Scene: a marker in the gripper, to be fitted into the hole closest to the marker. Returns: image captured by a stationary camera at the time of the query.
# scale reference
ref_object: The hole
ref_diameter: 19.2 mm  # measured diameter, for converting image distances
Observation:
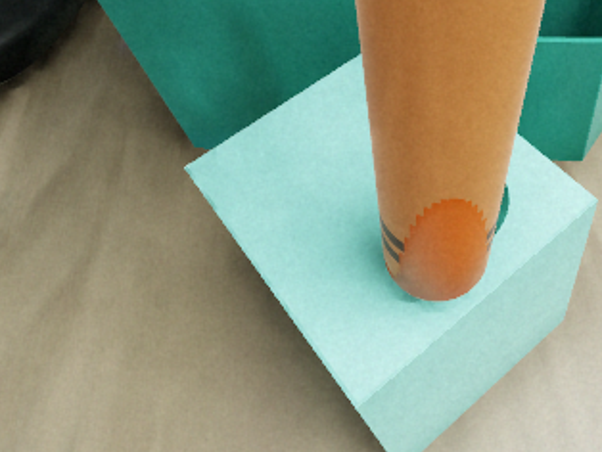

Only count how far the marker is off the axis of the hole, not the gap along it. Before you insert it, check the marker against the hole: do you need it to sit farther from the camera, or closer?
Farther
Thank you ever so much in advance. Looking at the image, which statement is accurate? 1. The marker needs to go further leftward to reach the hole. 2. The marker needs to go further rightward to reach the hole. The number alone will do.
2
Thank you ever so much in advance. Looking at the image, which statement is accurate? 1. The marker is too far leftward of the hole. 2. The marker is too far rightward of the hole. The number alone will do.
1
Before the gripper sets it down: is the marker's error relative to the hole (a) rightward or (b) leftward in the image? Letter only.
b
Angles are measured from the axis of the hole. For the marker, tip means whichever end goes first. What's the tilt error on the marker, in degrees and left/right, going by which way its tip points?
5° left
